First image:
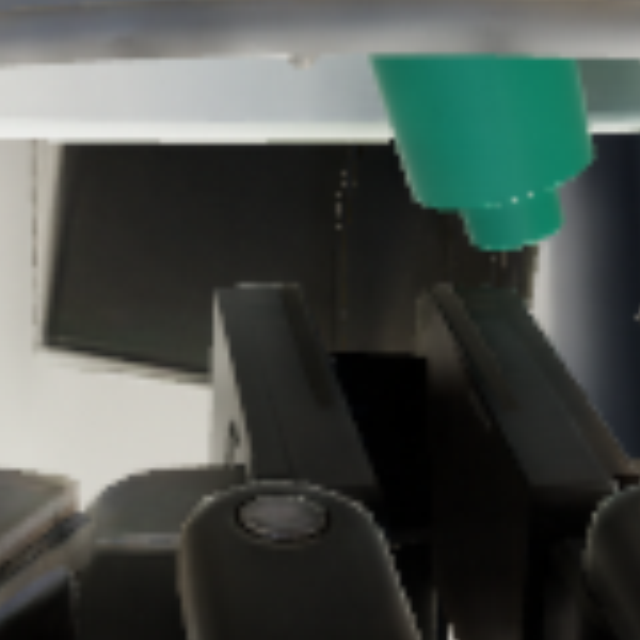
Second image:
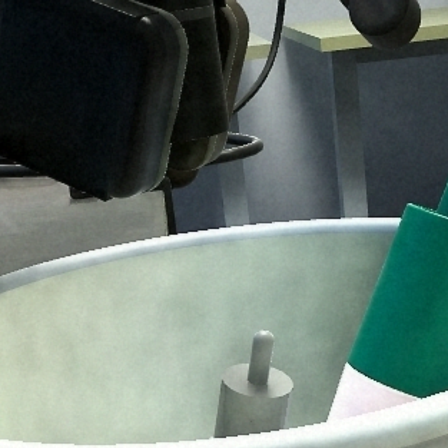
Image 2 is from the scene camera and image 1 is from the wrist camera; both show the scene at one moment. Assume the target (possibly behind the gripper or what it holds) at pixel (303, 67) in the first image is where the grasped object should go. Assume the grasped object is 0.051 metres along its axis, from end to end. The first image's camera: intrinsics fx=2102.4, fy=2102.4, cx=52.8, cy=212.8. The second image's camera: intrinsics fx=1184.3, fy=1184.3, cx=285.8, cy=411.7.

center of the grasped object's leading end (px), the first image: [357, 355]
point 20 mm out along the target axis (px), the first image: [309, 306]
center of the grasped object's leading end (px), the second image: [179, 134]
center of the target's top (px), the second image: [262, 332]
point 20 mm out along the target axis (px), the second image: [244, 167]
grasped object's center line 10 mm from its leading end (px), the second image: [167, 48]
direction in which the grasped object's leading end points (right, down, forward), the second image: [0.11, 0.92, 0.37]
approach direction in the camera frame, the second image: [0.10, 0.93, 0.35]
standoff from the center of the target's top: 23.7 mm
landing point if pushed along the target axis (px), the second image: [203, 323]
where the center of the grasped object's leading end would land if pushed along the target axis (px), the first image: [350, 55]

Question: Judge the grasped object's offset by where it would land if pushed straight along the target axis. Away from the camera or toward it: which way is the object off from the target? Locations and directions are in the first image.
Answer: toward

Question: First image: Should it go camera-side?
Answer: No.
